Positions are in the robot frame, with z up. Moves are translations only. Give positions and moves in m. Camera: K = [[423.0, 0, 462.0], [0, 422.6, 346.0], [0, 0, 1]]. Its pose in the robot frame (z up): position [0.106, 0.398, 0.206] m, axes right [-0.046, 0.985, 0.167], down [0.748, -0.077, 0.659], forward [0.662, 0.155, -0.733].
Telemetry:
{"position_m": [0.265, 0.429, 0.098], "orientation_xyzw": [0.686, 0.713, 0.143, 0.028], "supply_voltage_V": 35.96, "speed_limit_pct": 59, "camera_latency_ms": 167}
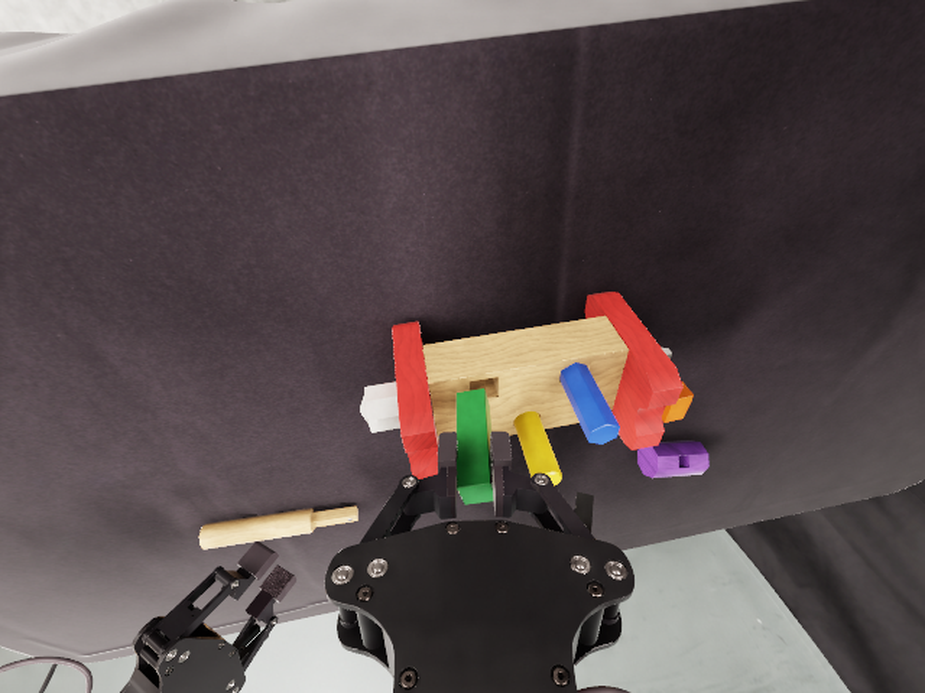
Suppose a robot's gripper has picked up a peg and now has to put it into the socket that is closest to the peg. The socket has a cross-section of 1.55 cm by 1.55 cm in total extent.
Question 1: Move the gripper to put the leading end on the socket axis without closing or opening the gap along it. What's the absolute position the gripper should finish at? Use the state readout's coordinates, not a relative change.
[0.266, 0.436, 0.098]
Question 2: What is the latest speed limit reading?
59%
